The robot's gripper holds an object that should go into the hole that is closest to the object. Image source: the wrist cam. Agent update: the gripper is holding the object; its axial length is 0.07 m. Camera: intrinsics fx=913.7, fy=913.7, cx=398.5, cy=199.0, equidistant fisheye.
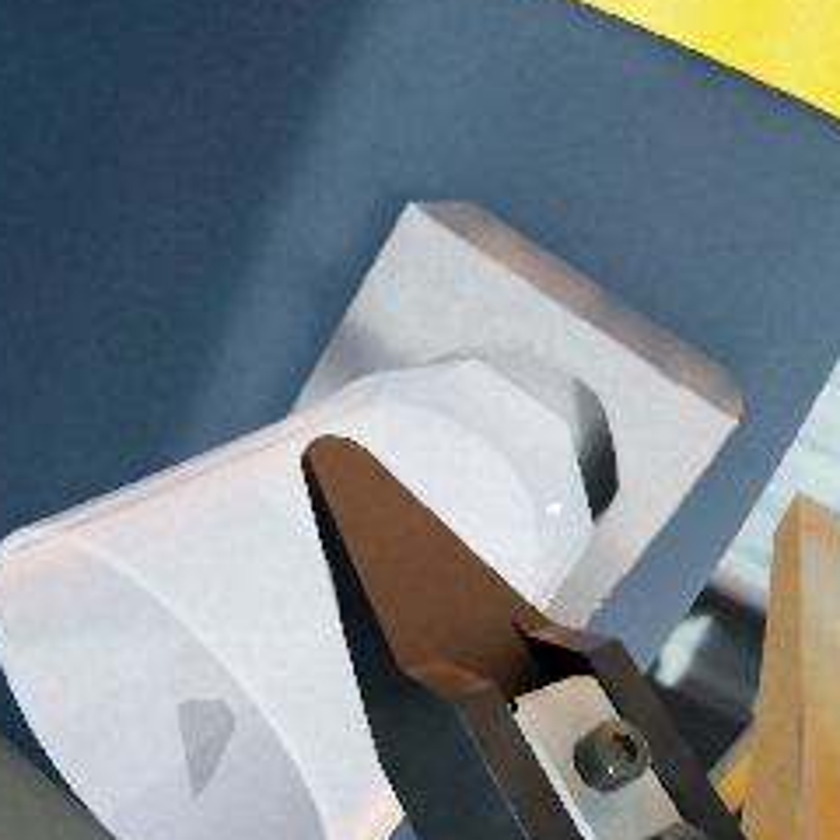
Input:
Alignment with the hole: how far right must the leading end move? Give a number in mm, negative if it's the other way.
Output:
-4.9

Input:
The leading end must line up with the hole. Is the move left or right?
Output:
left

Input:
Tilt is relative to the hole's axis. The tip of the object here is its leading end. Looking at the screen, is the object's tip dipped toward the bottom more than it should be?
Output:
No

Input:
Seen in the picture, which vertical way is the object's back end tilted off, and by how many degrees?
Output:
Down, 10°

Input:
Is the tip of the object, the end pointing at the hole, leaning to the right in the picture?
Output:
Yes

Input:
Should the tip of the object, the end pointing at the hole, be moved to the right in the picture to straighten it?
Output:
No

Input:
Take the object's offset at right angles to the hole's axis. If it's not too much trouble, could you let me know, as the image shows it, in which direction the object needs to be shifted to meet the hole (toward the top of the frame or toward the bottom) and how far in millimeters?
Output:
Toward the bottom of the frame, 6.0 mm

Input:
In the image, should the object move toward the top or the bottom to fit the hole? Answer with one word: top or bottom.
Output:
bottom
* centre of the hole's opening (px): [498, 461]
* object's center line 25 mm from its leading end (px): [380, 556]
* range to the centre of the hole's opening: 17.4 cm
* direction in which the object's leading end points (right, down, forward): [0.54, -0.18, 0.82]
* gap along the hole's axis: 30.1 mm
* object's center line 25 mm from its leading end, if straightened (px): [406, 533]
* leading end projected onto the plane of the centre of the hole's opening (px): [524, 432]
